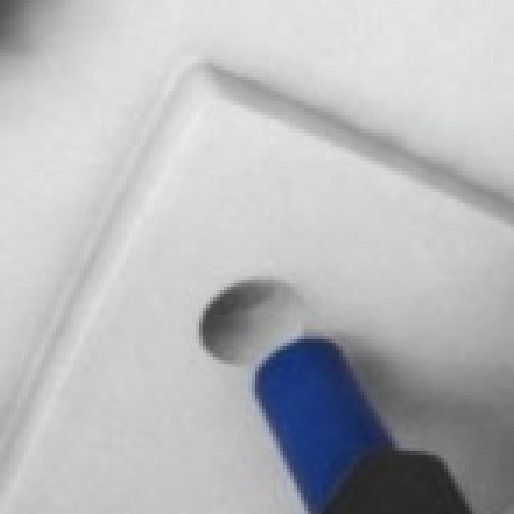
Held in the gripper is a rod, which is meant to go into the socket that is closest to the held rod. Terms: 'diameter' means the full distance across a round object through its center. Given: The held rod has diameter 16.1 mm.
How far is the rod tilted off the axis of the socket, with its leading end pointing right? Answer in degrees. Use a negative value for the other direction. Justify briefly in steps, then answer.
Leading end at (299, 375)
20 mm back along its center line: (344, 461)
If it were straight, that would be at (335, 464)
The difference has a component of 9.1 px right
At about 6.79 px/mm, that's 9.1 / 6.79 = 1.3 mm
Its back end leans asin(1.3 / 20) = 4° that way, so its leading end points left
So: -4
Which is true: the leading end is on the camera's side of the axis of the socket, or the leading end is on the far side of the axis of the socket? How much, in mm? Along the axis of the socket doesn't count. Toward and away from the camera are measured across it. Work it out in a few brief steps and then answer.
Leading end at (299, 375), socket at (254, 324)
Gap along the axis ≈ 2.3 mm
Pushed straight in, it lands at (296, 366)
Its miss has a component of 54.2 px away from the camera
Scale that way ≈ 4.61 px/mm
Offset = 54.2 / 4.61 = 11.8 mm
So: Far side, 11.8 mm
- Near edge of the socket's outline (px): (238, 284)
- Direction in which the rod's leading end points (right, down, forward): [-0.37, -0.68, 0.64]
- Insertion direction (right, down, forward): [-0.31, -0.70, 0.65]
